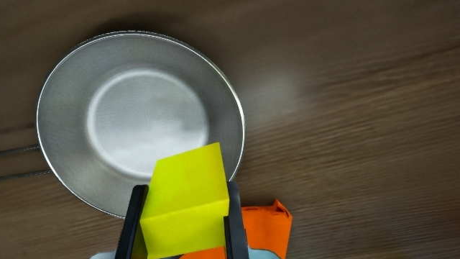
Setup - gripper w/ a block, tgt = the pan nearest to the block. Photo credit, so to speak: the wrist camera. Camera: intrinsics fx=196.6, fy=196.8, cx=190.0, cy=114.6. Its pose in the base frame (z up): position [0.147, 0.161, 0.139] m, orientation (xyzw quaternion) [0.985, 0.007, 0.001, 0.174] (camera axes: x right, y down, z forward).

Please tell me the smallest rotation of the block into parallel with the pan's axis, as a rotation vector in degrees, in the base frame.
[-5, 2, 0]
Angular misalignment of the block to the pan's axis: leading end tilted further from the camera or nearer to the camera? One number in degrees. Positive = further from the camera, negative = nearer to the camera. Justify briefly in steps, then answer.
If it were straight, the block would be seen about 36° from end-on
It's seen about 41° from end-on
Its rear end leans 41 - 36 = 5° further from the camera, so its leading end points nearer to the camera
Answer: -5
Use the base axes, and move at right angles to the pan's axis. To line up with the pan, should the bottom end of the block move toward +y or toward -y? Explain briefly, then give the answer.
Move to the right ≈ -31.4 mm, along [0.97, -0.22, 0.00]
Move further from the camera ≈ -3.4 mm, along [-0.22, -0.97, 0.00]
y: -31.4 × -0.22 + -3.4 × -0.97 = 10.2 mm
Answer: +y
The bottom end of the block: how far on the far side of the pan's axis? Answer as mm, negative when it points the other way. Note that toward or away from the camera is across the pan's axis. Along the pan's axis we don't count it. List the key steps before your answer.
Leading end at (187, 169), pan at (142, 143)
Gap along the axis ≈ 13.9 mm
Pushed straight in, it lands at (188, 157)
Its miss has a component of 4.5 px further from the camera
Scale that way ≈ 1.31 px/mm
Offset = 4.5 / 1.31 = 3.4 mm
Answer: +3.4
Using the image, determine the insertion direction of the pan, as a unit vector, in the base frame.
[0.00, 0.00, -1.00]
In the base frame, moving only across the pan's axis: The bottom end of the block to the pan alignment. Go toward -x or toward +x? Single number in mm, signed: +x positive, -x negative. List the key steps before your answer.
Move to the right ≈ -31.4 mm, along [0.97, -0.22, 0.00]
Move further from the camera ≈ -3.4 mm, along [-0.22, -0.97, 0.00]
x: -31.4 × 0.97 + -3.4 × -0.22 = -29.7 mm
Answer: -29.7
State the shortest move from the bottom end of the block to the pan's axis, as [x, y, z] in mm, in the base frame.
[-29.9, 10.4, 0.0]
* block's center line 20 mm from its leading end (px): (185, 196)
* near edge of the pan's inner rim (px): (161, 39)
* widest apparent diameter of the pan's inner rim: 205 px
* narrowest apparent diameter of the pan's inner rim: 178 px
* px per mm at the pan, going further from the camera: 1.3
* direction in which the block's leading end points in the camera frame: [0.03, -0.42, 0.90]
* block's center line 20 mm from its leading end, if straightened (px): (187, 193)
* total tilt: 5°
